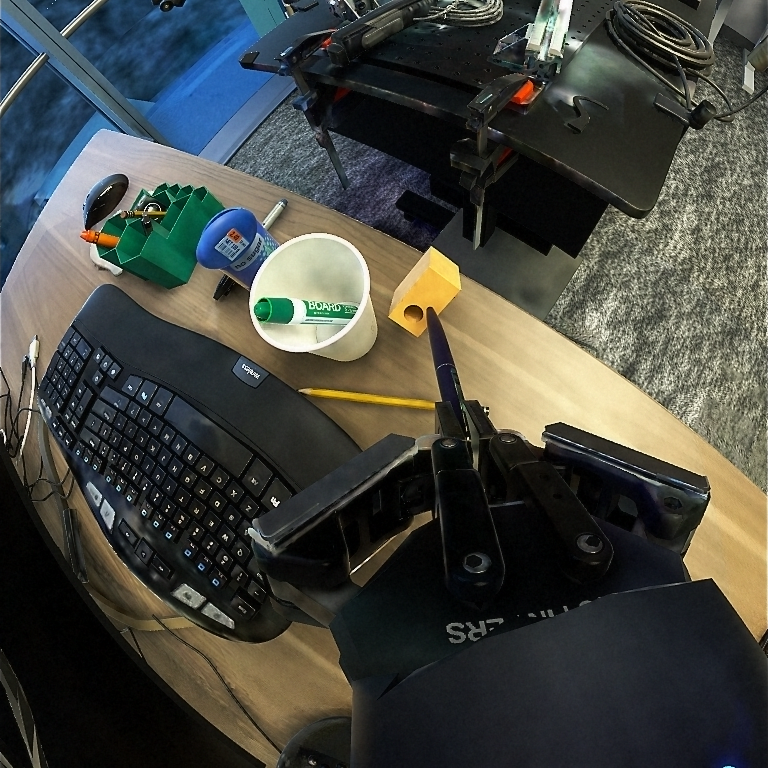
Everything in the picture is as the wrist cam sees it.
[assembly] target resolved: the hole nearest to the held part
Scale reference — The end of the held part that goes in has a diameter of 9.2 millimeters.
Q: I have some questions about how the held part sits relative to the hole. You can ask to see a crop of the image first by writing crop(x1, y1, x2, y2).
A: crop(380, 260, 480, 360)
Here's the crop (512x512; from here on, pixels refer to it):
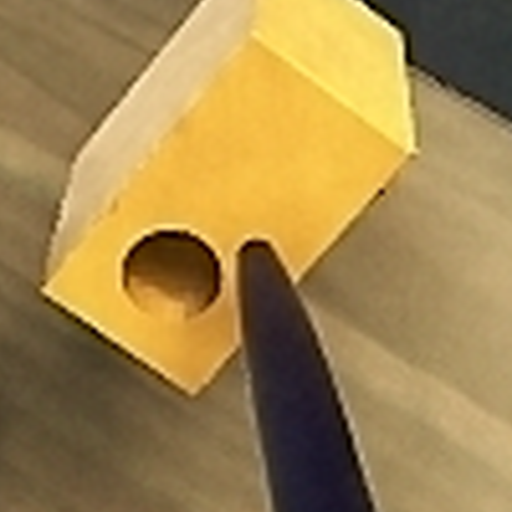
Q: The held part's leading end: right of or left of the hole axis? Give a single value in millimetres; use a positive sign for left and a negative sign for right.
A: -10.8
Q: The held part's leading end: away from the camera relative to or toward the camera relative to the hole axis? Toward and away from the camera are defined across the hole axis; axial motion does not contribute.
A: Toward
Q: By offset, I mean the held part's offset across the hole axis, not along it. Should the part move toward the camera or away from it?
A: away
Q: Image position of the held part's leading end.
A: (256, 256)
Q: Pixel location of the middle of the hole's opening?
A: (171, 275)
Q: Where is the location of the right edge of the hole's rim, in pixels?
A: (222, 281)
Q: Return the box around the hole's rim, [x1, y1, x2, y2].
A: [120, 229, 222, 321]
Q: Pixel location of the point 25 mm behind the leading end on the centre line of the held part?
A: (281, 349)
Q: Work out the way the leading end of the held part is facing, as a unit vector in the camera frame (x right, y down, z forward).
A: [-0.02, -0.61, 0.80]
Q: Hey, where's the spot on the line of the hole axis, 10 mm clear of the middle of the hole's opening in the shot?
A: (166, 309)
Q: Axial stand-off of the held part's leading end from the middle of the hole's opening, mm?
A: 8.1 mm
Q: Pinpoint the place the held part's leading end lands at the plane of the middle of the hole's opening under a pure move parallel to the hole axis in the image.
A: (258, 230)
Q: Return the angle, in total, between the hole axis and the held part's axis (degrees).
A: 8.6
